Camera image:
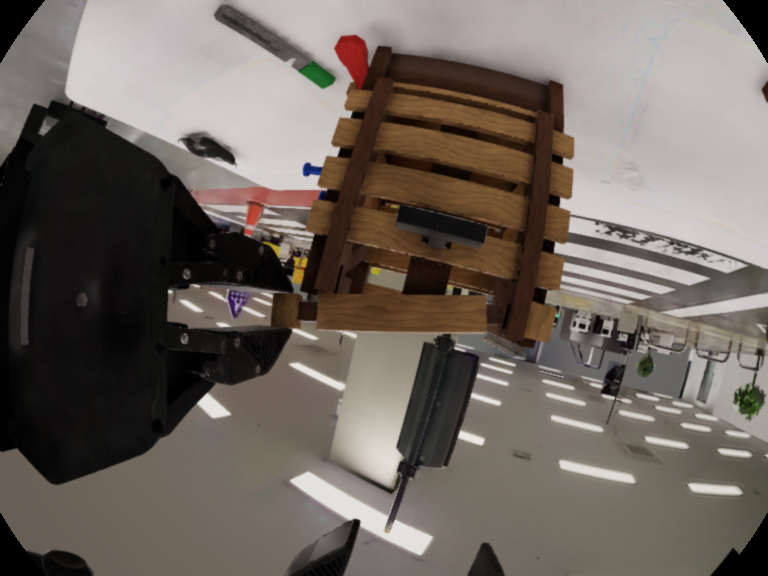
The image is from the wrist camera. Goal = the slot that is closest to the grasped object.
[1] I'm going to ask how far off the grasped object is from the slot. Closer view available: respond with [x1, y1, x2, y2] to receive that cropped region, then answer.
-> [420, 250, 520, 350]
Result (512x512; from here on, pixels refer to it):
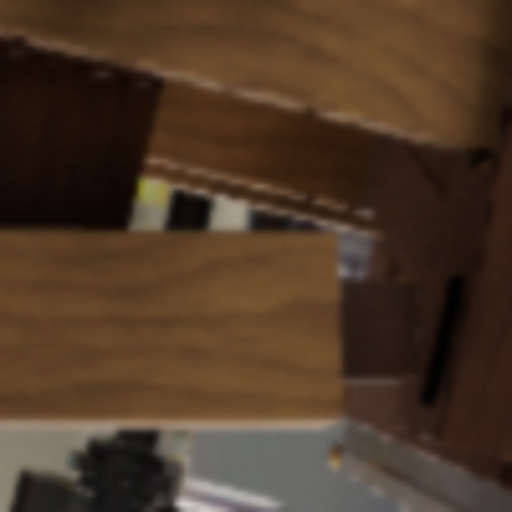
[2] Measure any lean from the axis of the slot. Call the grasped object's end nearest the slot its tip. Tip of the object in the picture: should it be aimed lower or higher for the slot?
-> lower
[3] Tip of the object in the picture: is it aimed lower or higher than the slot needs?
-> higher
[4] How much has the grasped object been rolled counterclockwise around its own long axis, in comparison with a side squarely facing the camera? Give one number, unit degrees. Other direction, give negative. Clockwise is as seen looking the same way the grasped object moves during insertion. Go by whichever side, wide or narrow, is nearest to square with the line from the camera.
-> 8
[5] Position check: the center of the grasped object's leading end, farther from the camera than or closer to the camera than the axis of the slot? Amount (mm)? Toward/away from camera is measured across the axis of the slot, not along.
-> Unclear from this view: probably between 5 mm closer and 5 mm farther. A closer look or another angle would help.
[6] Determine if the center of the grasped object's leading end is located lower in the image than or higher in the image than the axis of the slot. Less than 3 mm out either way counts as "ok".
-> ok
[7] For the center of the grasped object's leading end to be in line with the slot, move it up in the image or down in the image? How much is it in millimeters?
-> 0 mm
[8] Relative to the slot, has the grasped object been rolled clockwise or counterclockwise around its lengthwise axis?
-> Counterclockwise
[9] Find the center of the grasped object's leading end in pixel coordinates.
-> (416, 330)
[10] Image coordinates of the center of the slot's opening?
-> (442, 340)
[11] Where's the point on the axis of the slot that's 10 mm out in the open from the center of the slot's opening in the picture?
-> (364, 321)
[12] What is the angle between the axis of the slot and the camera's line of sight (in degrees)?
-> 74
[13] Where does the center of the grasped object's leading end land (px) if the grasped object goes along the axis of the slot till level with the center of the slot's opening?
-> (443, 337)
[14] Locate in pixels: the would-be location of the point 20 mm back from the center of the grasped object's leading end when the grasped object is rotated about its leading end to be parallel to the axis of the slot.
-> (256, 291)
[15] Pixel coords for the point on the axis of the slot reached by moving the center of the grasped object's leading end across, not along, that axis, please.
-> (415, 333)
